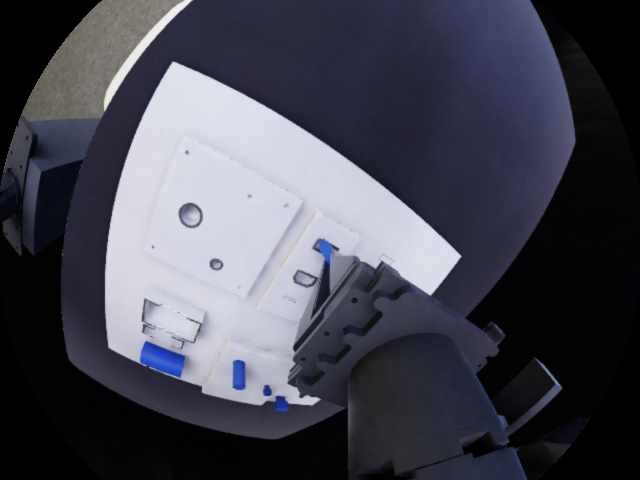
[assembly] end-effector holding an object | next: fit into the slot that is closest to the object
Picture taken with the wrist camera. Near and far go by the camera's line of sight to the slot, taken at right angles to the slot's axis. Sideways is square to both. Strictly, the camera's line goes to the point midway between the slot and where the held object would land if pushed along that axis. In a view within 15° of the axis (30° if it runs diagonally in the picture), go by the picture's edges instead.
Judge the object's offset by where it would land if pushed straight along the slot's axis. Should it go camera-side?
No.

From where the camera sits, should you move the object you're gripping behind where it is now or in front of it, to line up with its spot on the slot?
Behind

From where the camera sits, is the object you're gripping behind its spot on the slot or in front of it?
In front

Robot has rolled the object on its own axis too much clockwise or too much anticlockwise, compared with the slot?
clockwise

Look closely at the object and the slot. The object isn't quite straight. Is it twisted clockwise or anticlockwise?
clockwise

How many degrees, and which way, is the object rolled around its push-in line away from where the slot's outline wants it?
26° clockwise.

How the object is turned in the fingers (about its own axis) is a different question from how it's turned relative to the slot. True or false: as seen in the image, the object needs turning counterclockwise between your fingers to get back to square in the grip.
True

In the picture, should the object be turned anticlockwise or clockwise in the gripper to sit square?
anticlockwise
